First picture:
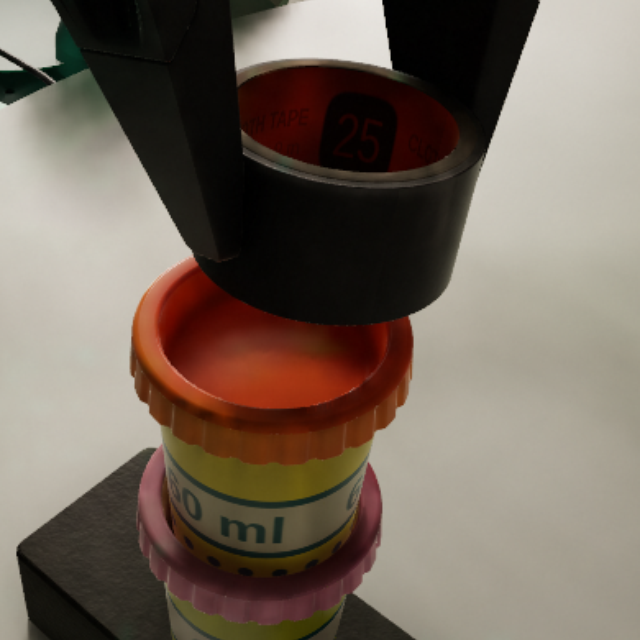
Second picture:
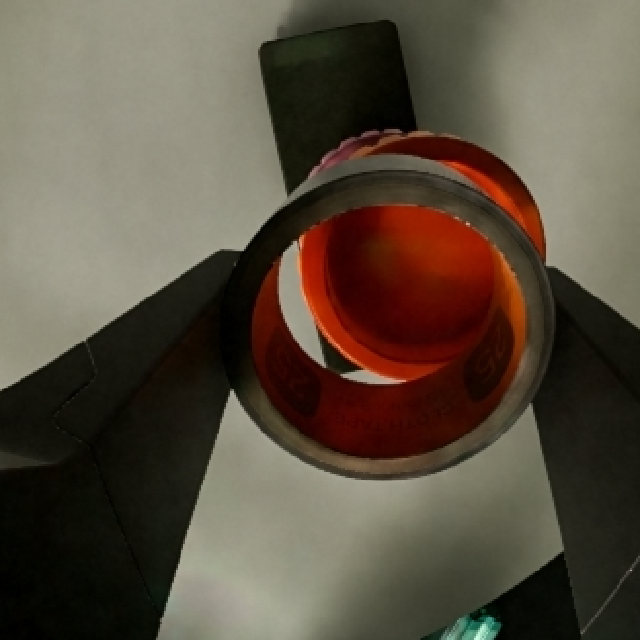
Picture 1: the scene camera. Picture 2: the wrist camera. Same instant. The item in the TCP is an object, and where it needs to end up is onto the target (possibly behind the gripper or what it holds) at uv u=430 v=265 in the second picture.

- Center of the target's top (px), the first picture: [272, 323]
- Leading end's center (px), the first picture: [320, 248]
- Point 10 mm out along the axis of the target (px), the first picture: [275, 279]
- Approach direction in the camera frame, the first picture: [-0.02, 0.75, 0.66]
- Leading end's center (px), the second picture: [386, 286]
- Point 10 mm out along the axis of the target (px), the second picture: [442, 278]
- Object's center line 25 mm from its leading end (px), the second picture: [392, 340]
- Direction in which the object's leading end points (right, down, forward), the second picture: [0.02, -0.14, 0.99]
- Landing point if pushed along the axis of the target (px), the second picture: [377, 270]
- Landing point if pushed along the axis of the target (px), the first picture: [316, 298]

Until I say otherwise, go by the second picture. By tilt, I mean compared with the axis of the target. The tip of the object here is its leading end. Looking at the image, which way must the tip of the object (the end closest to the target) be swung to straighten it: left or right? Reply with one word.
left

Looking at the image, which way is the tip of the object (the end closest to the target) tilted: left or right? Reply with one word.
right

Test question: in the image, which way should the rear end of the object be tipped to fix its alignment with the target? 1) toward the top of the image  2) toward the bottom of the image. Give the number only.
1

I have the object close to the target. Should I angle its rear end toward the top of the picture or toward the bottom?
Top

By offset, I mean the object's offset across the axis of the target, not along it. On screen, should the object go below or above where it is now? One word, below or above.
above

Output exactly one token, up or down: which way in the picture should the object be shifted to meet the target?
up
